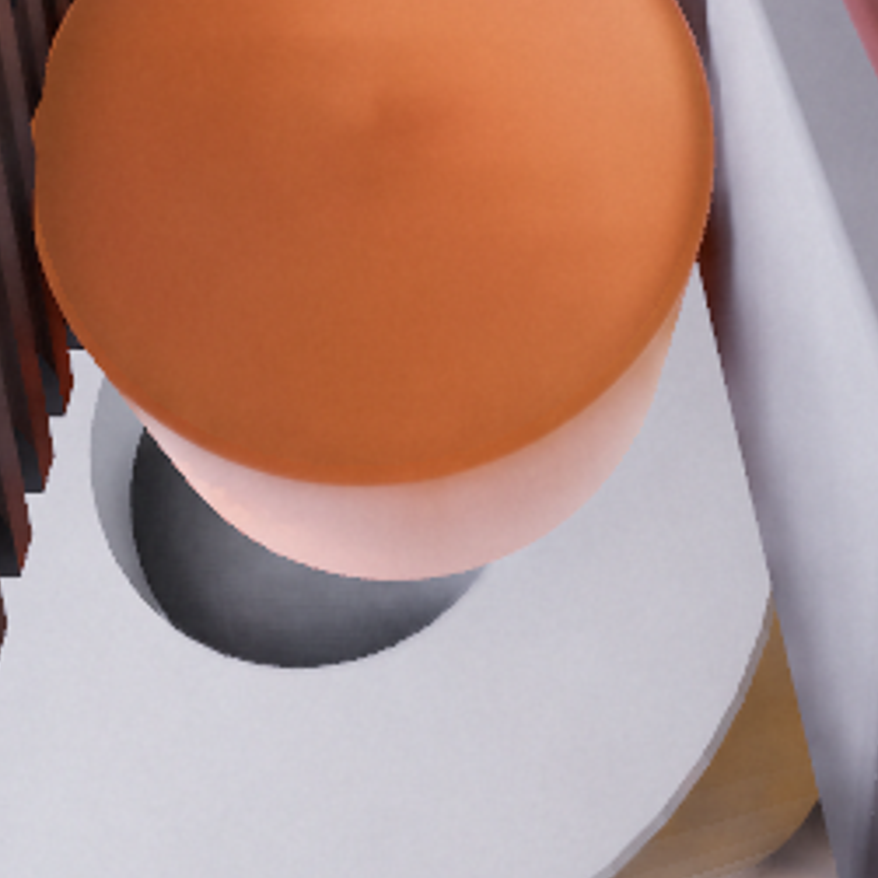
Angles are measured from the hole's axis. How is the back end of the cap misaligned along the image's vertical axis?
Tilted down
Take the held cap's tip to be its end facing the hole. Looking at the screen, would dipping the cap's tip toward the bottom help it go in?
Yes
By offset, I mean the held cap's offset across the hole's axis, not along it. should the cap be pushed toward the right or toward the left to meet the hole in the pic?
toward the left
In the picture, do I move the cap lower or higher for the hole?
Move it higher in the picture.
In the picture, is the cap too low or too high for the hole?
It's too low in the picture.
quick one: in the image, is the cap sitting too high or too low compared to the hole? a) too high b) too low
b
